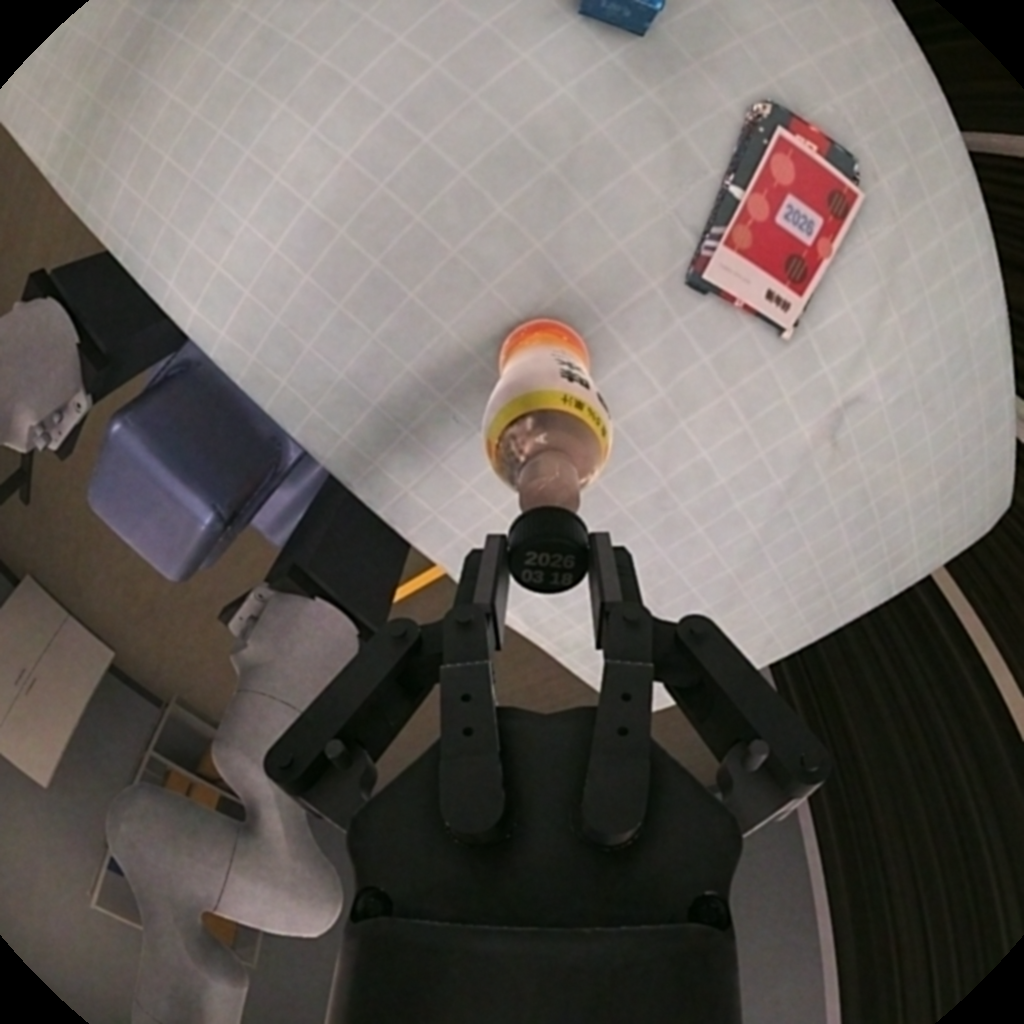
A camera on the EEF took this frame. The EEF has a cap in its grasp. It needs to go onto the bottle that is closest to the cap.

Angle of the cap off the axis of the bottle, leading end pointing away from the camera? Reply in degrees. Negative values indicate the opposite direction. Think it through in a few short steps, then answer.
If it were straight, the cap would be seen about 40° from end-on
It's seen about 40° from end-on
Its rear end leans 40 - 40 = 0°
So: 0
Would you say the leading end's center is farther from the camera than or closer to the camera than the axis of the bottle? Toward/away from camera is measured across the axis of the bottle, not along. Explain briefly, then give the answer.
Leading end at (548, 537), bottle at (549, 502)
Gap along the axis ≈ 18.5 mm
Pushed straight on, it lands at (548, 508)
Its miss has a component of 6.3 px farther from the camera
Scale that way ≈ 1.99 px/mm
Offset = 6.3 / 1.99 = 3.2 mm
So: Farther
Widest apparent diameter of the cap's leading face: 81 px
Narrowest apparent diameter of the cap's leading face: 62 px
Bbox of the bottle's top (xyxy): [518, 476, 580, 526]
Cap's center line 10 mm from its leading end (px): (548, 555)
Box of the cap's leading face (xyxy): [507, 504, 588, 567]
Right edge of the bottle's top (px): (580, 501)
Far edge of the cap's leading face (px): (548, 567)
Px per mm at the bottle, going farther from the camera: 2.0
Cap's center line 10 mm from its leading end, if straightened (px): (548, 556)
